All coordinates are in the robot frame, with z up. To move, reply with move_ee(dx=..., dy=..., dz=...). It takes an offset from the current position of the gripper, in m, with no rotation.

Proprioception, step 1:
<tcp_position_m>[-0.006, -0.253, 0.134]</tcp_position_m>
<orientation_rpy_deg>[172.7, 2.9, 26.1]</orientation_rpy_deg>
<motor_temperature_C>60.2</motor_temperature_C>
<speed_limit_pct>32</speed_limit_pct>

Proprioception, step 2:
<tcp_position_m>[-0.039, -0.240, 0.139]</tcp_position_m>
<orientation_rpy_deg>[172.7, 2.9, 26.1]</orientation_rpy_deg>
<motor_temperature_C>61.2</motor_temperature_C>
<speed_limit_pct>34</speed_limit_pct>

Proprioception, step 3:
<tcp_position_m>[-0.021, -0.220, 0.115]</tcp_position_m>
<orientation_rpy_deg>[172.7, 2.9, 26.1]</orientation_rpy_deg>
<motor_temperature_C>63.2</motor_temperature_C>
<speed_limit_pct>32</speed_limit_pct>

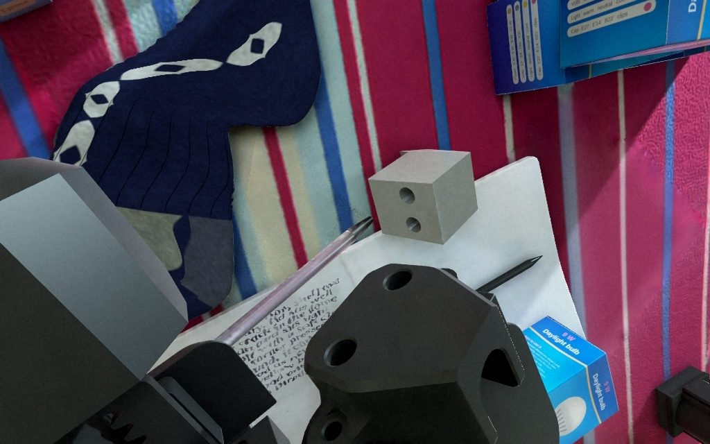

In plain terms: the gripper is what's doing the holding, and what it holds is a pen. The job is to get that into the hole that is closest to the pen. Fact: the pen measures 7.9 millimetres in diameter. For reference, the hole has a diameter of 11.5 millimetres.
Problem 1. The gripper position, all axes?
[-0.021, -0.220, 0.115]
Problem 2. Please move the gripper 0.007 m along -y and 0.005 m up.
move_ee(dx=0.000, dy=-0.007, dz=0.005)
